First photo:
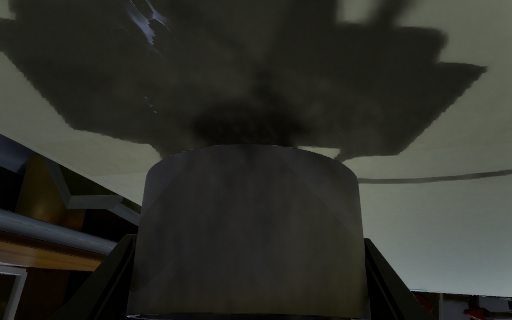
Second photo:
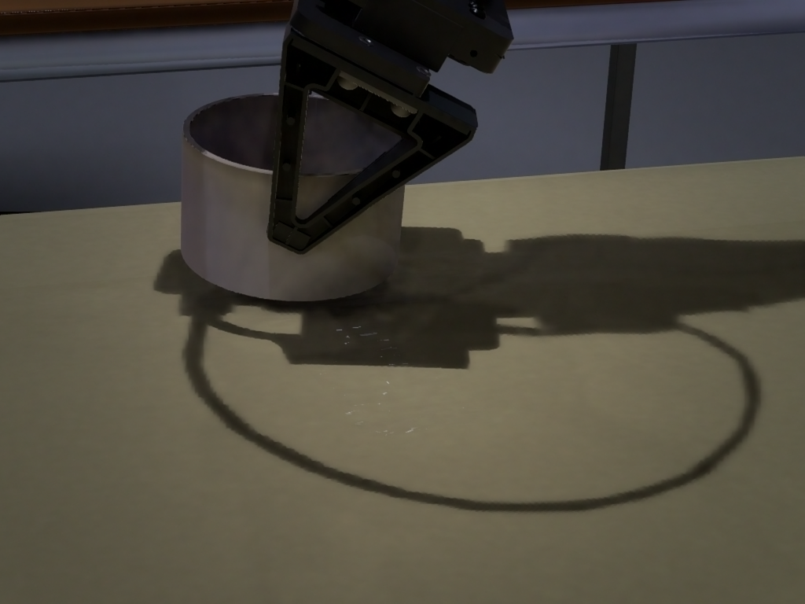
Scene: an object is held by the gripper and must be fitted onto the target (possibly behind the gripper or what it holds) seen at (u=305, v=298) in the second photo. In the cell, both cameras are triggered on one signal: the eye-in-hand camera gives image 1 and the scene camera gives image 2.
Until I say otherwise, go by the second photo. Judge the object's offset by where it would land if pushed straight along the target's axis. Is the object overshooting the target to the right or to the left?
left
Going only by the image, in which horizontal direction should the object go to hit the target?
Rightward
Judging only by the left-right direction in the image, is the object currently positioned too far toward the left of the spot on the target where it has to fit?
Yes
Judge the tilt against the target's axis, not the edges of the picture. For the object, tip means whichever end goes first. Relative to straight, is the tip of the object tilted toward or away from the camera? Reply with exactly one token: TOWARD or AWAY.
AWAY
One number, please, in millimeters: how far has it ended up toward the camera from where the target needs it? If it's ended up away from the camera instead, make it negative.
-3.3 mm
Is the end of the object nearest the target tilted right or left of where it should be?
left
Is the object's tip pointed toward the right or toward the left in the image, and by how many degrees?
Toward the left, 3.1°
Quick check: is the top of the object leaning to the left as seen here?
No.
